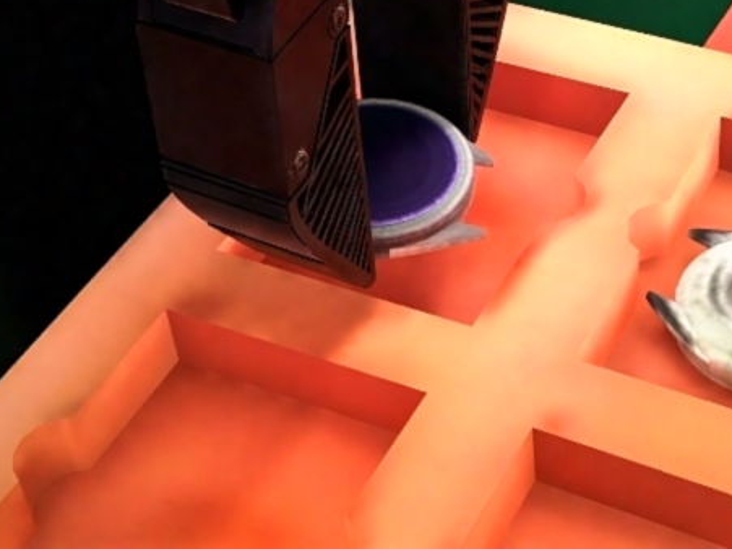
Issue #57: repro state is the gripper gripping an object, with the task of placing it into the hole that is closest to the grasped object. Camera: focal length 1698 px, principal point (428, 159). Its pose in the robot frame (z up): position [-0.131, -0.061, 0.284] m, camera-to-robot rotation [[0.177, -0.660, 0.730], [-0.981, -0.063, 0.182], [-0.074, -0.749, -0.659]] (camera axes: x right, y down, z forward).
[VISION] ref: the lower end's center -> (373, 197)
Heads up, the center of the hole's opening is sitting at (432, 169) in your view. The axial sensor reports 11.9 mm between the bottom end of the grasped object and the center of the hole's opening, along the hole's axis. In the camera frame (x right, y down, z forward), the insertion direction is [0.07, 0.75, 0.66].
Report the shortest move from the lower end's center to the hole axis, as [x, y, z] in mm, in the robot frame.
[22.8, -7.6, 0.0]

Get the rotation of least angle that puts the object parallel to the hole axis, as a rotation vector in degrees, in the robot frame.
[-4, 1, 0]

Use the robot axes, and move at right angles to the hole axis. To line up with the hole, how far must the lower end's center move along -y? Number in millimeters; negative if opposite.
7.6

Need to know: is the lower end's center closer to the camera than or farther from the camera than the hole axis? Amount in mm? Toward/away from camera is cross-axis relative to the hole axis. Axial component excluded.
Closer, 20.1 mm

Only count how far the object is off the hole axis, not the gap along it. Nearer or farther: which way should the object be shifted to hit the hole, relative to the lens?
Farther

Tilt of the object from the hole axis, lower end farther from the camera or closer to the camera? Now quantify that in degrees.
Farther, 2°

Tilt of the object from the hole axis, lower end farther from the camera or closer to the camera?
Farther

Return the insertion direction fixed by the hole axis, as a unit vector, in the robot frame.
[0.00, 0.00, -1.00]

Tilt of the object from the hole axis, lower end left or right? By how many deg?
Left, 4°

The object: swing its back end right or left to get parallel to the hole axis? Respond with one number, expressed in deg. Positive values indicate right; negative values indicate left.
-4
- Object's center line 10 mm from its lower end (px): (371, 162)
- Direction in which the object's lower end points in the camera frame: [0.00, 0.73, 0.69]
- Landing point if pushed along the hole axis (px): (378, 238)
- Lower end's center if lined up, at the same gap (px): (428, 128)
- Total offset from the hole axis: 24.0 mm
